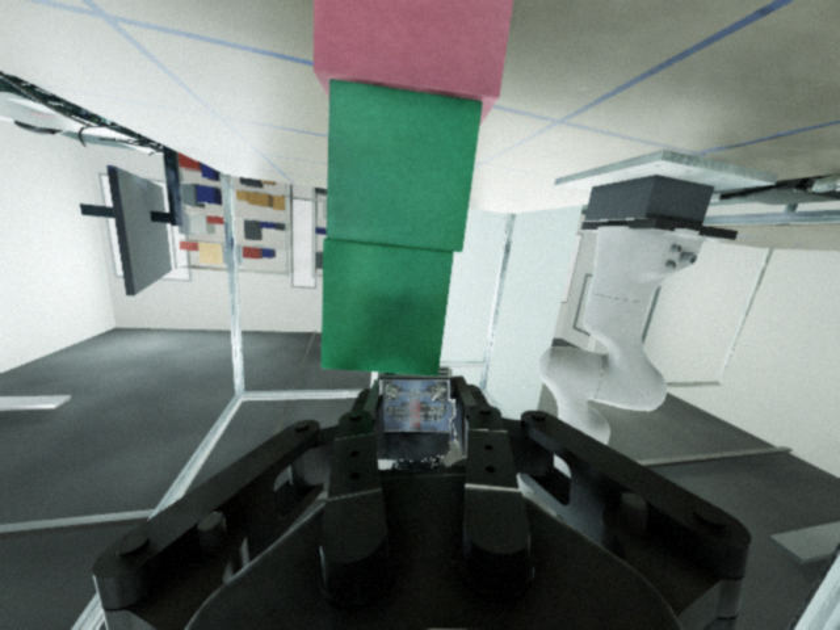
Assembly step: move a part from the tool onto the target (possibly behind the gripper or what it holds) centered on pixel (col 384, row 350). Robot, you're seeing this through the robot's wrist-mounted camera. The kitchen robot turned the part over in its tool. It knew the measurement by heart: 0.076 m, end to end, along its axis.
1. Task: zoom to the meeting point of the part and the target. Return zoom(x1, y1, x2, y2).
zoom(180, 240, 560, 620)
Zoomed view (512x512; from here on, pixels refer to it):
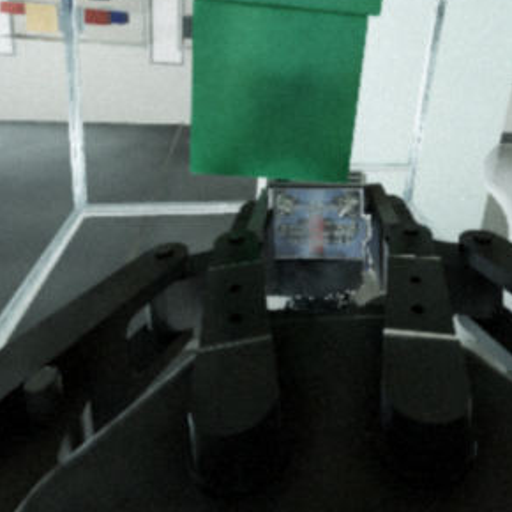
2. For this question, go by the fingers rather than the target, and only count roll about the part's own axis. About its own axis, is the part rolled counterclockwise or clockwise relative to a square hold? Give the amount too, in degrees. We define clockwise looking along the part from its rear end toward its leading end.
counterclockwise, 7°
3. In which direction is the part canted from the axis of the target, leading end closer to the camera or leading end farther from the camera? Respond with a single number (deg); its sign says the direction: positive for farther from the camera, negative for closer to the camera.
14
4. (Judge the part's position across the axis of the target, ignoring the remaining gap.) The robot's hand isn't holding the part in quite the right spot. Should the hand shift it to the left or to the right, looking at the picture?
It should shift it to the left.
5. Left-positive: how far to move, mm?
16.9 mm
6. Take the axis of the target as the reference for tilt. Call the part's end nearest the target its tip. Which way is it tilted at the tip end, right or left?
left
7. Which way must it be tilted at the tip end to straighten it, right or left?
right
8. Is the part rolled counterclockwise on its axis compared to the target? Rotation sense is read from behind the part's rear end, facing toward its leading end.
yes
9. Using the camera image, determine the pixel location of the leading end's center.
(319, 177)
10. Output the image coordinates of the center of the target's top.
(274, 148)
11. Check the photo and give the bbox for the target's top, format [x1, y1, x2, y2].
[188, 122, 348, 184]
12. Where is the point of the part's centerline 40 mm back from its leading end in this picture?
(321, 287)
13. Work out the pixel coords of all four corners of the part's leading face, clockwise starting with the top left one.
(262, 185), (280, 170), (367, 170), (367, 185)
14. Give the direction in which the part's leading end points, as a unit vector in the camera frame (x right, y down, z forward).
[-0.02, -1.00, -0.01]
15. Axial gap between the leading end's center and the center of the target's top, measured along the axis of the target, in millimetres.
9.2 mm
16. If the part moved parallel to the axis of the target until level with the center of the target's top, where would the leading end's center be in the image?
(321, 153)
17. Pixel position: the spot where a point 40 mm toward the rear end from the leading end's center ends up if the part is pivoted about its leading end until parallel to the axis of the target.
(309, 271)
